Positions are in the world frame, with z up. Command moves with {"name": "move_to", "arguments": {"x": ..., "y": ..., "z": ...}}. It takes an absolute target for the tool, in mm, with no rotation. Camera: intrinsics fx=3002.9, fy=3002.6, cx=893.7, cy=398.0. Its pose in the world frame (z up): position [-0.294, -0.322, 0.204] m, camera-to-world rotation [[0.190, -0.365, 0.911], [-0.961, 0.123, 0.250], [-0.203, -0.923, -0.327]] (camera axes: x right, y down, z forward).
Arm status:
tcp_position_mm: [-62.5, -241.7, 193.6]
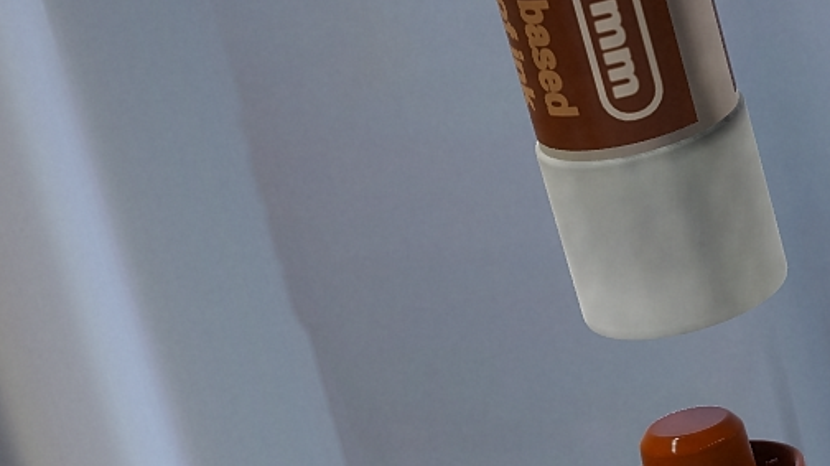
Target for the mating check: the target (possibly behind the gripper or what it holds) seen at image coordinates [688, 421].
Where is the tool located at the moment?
[-62.5, -241.7, 193.6]

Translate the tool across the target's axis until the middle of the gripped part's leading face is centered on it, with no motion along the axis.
{"name": "move_to", "arguments": {"x": -65.9, "y": -240.3, "z": 193.6}}

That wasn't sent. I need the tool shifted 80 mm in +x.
{"name": "move_to", "arguments": {"x": 17.5, "y": -241.7, "z": 193.6}}
